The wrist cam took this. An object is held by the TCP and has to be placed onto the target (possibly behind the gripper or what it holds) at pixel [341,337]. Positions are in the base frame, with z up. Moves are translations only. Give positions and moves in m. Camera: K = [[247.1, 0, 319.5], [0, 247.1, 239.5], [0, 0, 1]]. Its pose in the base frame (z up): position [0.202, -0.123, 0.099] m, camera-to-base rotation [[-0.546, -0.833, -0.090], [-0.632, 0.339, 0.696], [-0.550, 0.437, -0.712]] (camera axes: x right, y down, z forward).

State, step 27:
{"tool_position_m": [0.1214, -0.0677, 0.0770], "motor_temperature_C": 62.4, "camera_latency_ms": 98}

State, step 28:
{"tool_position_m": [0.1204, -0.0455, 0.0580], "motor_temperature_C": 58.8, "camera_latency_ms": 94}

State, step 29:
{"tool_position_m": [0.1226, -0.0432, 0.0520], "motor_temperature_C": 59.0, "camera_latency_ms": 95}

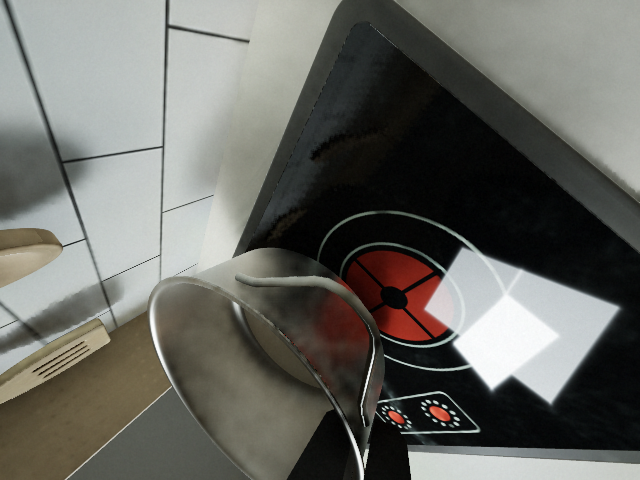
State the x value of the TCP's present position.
0.1226
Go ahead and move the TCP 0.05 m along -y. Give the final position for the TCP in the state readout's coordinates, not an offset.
[0.1226, -0.0932, 0.0520]
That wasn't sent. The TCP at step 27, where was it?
[0.1214, -0.0677, 0.0770]
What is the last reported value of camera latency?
95 ms
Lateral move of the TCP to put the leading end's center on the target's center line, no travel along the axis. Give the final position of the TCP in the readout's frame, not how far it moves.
[0.0980, -0.0491, 0.0520]
